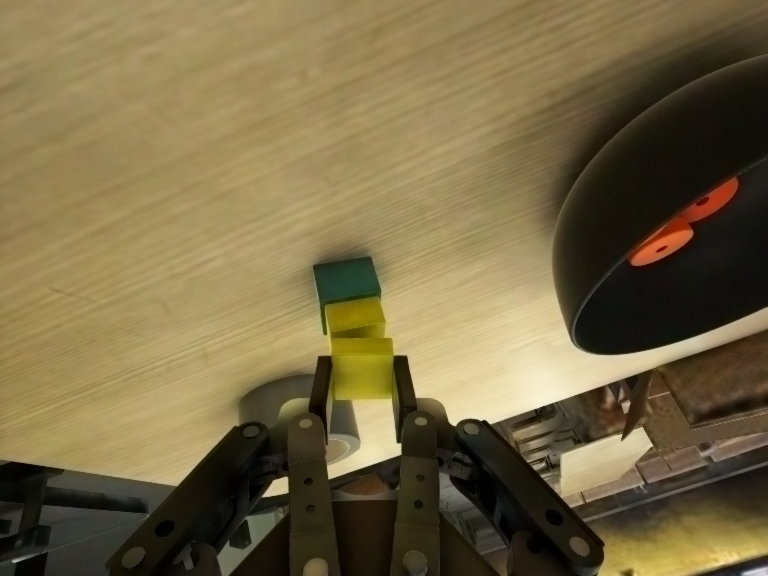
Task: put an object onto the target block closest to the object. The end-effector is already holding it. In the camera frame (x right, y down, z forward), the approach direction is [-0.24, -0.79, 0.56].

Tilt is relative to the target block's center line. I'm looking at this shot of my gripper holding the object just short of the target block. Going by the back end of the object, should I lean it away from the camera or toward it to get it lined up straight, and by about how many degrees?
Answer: Away from the camera, 18°
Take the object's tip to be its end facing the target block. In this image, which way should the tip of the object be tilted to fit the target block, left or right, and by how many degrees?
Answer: Left, 10 degrees
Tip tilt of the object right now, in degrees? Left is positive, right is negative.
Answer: -10°
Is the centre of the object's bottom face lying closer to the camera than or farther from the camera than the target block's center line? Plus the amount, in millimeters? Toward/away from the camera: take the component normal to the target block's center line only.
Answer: 5 mm closer
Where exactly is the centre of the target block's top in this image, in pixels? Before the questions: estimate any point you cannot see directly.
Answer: (358, 344)
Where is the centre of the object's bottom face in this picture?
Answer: (362, 361)
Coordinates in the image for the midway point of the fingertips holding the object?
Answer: (362, 368)
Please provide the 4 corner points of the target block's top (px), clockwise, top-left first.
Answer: (329, 332), (387, 322), (383, 353), (332, 363)
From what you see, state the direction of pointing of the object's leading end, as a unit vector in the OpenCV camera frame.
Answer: [-0.04, -0.60, 0.80]
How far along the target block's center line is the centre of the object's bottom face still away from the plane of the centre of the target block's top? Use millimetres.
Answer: 12 mm
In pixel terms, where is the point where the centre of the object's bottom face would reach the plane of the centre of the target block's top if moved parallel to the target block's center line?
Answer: (357, 339)
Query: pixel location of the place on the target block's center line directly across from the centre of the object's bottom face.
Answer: (363, 365)
